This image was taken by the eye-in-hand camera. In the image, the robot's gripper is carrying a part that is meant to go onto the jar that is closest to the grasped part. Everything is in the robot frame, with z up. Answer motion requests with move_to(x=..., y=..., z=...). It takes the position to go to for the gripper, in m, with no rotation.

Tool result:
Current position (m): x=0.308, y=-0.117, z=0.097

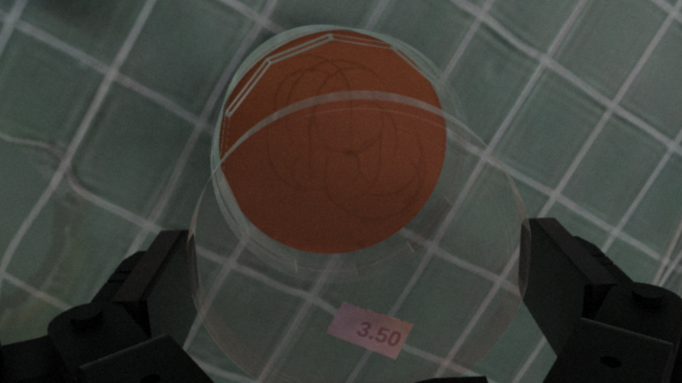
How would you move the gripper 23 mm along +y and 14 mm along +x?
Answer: move_to(x=0.322, y=-0.094, z=0.097)
